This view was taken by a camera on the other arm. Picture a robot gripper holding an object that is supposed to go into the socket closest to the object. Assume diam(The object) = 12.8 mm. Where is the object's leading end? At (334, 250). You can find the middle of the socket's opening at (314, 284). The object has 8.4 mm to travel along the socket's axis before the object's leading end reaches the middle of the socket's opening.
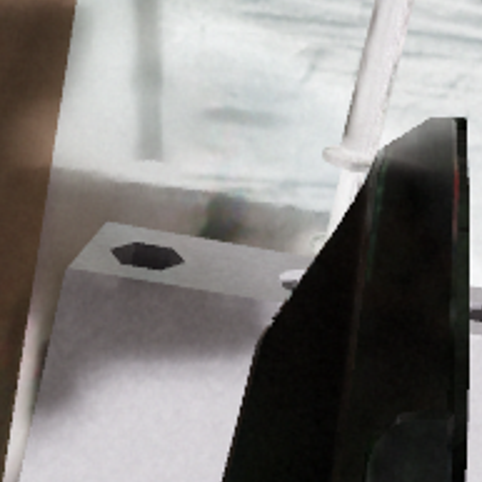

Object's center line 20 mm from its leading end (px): (358, 149)
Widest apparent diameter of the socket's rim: 73 px
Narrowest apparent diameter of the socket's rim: 27 px
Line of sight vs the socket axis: 68.9 degrees
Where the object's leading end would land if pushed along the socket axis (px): (324, 292)
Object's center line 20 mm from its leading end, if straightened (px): (358, 148)
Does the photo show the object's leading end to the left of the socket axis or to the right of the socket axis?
Right
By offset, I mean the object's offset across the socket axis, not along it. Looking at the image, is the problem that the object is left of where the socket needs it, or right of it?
It's right of it.
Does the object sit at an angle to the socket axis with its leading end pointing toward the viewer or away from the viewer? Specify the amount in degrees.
0.6 degrees away
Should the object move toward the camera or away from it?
away
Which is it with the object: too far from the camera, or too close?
Too close to the camera, 3.3 mm.
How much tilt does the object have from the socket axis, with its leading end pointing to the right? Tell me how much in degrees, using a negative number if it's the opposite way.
-0.2
